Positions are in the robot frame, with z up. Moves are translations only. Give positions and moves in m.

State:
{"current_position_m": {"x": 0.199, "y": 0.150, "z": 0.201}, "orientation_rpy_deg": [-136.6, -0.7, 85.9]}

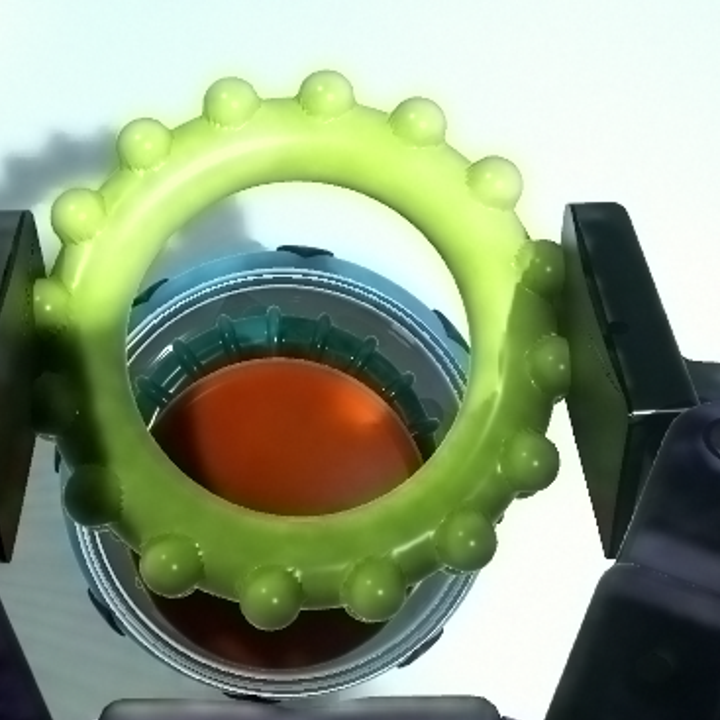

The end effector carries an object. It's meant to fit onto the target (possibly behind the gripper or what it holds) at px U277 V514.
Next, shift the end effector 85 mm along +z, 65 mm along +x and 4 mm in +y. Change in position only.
{"x": 0.065, "y": 0.004, "z": 0.085}
